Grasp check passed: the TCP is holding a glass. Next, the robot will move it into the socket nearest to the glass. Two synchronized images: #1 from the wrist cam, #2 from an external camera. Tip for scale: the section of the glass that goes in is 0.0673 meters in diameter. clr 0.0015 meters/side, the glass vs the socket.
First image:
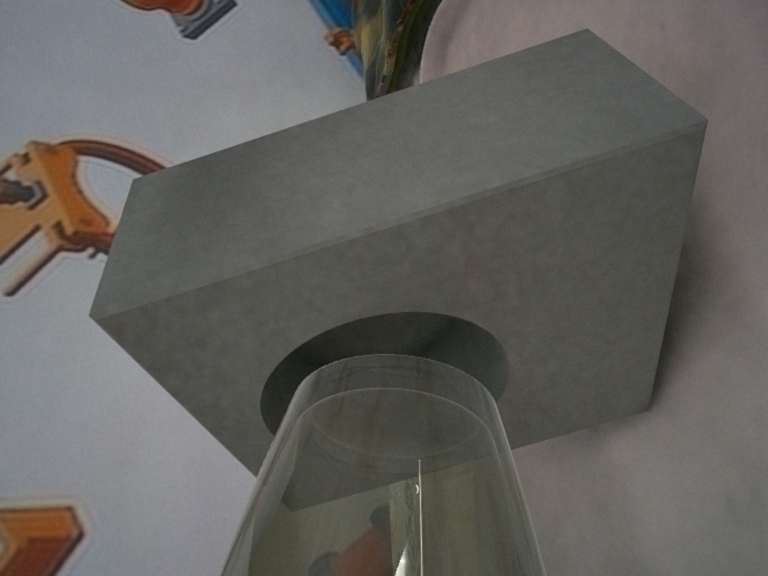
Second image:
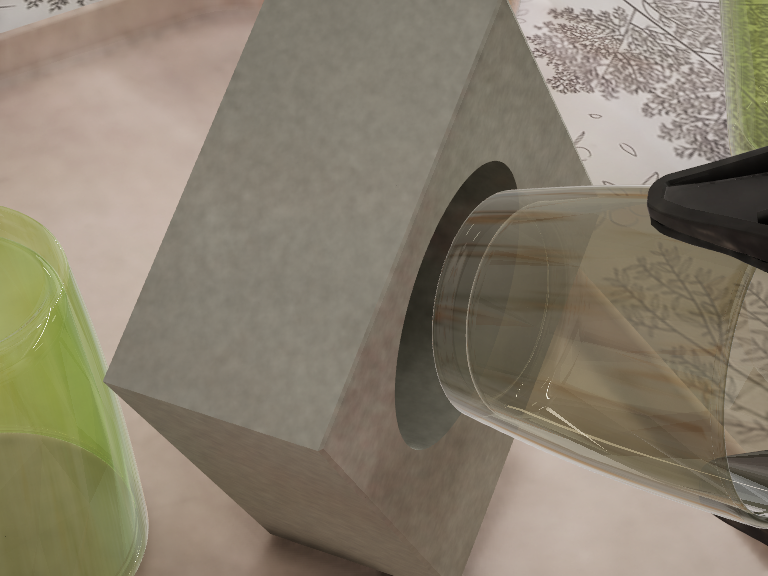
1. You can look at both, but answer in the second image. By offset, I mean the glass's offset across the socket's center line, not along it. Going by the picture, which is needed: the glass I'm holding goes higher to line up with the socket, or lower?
lower
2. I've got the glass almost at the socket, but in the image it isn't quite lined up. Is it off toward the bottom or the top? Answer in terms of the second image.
top
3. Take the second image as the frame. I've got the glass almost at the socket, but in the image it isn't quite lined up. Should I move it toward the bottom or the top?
bottom
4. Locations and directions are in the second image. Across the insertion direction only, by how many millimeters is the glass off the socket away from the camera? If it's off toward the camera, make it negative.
+2 mm
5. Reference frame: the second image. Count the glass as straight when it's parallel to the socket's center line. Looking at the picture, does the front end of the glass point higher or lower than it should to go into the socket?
lower
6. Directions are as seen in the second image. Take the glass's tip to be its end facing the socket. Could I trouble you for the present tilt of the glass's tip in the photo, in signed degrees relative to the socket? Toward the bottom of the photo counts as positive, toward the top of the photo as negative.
+5°
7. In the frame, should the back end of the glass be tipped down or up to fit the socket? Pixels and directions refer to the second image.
down
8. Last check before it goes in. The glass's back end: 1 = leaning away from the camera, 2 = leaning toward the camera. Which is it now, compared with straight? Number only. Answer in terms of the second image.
2
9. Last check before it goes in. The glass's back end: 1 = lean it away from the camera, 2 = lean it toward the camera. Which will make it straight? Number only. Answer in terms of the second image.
1
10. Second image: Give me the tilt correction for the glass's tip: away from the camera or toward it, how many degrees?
Toward the camera, 13°
